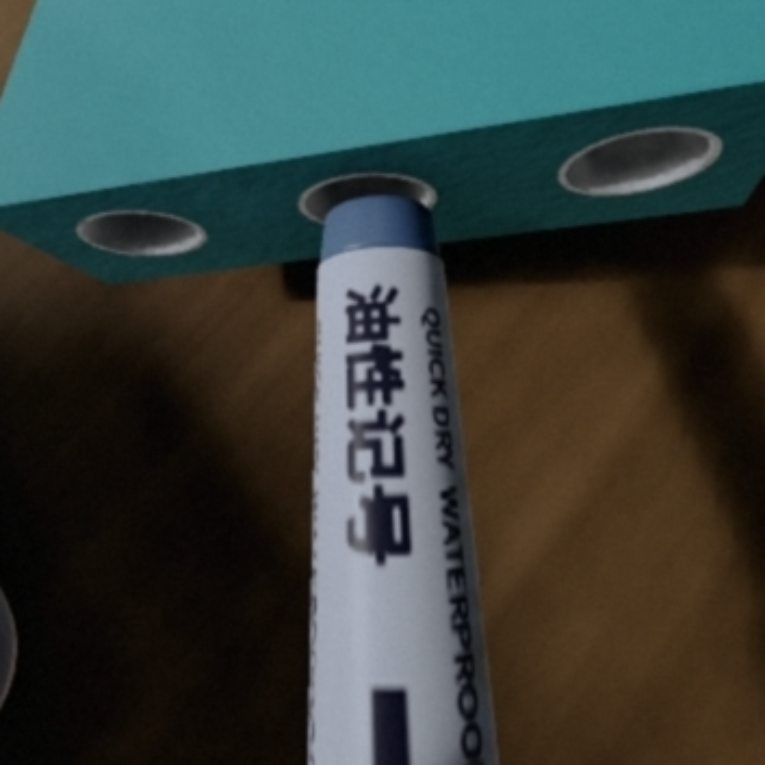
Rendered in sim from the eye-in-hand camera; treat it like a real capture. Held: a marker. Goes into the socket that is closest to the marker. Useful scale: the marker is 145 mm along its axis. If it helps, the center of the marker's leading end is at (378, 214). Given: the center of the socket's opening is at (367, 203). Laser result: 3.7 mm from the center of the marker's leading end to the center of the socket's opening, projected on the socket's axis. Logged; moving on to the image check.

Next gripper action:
Move the marker 1.5 mm left and 3.7 mm to the far side. Then guide it straight in.
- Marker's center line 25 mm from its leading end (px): (387, 403)
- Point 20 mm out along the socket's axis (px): (373, 337)
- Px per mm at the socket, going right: 6.5
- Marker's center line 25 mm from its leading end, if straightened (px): (388, 403)
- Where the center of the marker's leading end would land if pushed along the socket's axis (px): (376, 191)
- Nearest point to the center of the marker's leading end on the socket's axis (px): (368, 225)
